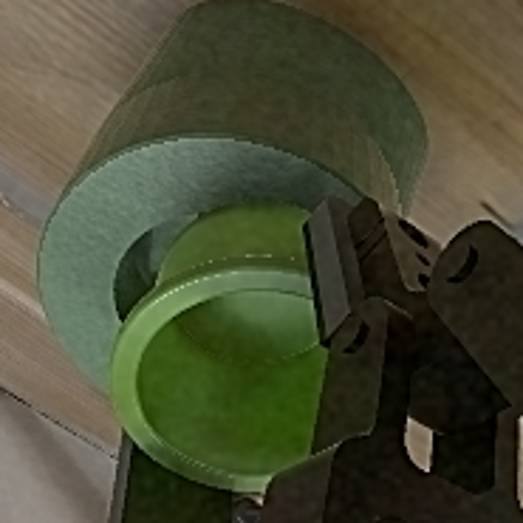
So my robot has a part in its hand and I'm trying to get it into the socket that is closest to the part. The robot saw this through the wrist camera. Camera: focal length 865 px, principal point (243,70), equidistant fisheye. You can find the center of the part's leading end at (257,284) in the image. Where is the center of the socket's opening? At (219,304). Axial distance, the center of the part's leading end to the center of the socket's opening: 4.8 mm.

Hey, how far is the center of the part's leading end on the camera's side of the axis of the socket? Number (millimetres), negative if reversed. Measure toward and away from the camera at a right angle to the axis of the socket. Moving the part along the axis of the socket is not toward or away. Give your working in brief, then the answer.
Leading end at (257,284), socket at (219,304)
Gap along the axis ≈ 4.8 mm
Pushed straight in, it lands at (259,271)
Its miss has a component of 39.3 px towards the camera
Scale that way ≈ 3.7 px/mm
Offset = 39.3 / 3.7 = 10.6 mm
Final answer: 10.6

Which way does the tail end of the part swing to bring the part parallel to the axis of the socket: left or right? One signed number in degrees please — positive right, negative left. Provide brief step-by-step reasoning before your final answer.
Leading end at (257,284)
30 mm back along its center line: (257,374)
If it were straight, that would be at (244,382)
The difference has a component of 12.0 px right
At about 5.65 px/mm, that's 12.0 / 5.65 = 2.1 mm
Its tail end leans asin(2.1 / 30) = 4° that way, so its leading end points left
Final answer: -4

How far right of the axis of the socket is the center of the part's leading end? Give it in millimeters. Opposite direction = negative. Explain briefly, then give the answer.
Leading end at (257,284), socket at (219,304)
Gap along the axis ≈ 4.8 mm
Pushed straight in, it lands at (259,271)
Its miss has a component of 34.2 px right
Scale that way ≈ 4.67 px/mm
Offset = 34.2 / 4.67 = 7.3 mm
Final answer: 7.3

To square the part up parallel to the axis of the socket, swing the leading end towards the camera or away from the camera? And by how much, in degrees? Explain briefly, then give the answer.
If it were straight, the part would be seen about 36° from end-on
It's seen about 33° from end-on
Its tail end leans 36 - 33 = 3° towards the camera, so its leading end points away from the camera
Final answer: 3° towards
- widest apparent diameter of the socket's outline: 215 px
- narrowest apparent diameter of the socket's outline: 168 px
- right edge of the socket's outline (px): (325,321)
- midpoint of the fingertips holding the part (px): (264,350)
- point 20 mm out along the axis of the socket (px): (207,364)
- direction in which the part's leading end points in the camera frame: [0.01, -0.32, 0.95]
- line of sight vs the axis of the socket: 38°
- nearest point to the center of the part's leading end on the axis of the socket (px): (216,318)
